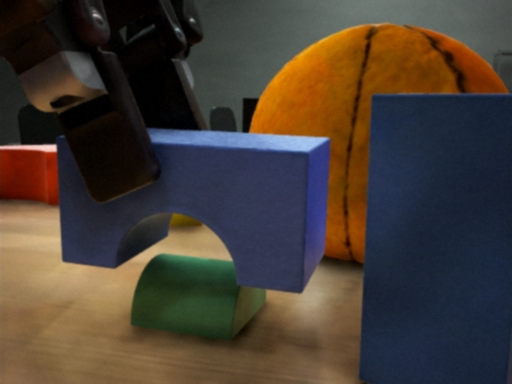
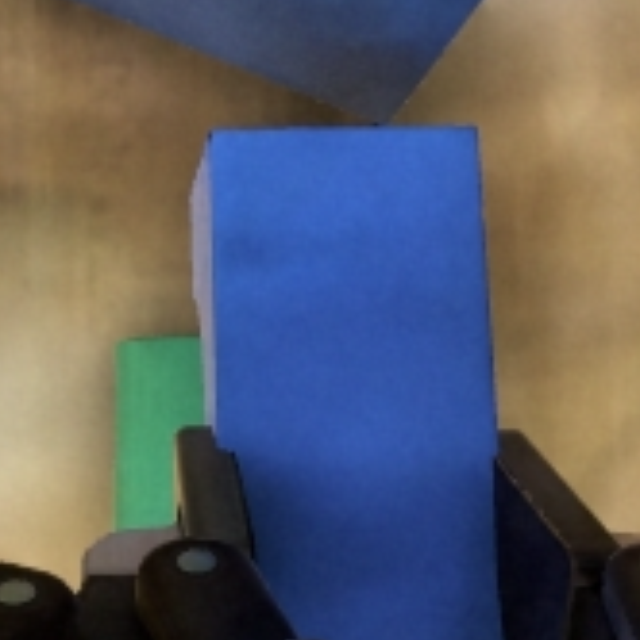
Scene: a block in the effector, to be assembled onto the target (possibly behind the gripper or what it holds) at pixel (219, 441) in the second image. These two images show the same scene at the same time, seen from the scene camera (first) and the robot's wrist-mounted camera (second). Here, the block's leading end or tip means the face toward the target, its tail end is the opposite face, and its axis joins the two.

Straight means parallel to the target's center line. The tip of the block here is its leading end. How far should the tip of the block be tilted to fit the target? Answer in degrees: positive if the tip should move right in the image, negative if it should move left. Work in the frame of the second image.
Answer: +3°
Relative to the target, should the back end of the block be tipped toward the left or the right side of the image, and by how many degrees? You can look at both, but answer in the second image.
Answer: Toward the left side, 3 degrees
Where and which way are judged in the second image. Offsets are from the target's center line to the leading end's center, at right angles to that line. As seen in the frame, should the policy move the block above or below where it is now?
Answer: Below
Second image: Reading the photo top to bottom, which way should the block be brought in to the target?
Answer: Toward the bottom
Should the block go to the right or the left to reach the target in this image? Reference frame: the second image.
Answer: The left
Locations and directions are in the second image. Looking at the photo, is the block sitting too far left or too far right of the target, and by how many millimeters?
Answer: Too far right, 14.2 mm
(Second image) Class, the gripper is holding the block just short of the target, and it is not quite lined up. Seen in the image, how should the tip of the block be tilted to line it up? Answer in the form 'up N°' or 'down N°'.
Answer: up 2°
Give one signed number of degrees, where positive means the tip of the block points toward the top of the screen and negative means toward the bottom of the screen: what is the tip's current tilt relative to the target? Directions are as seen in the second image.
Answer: -2
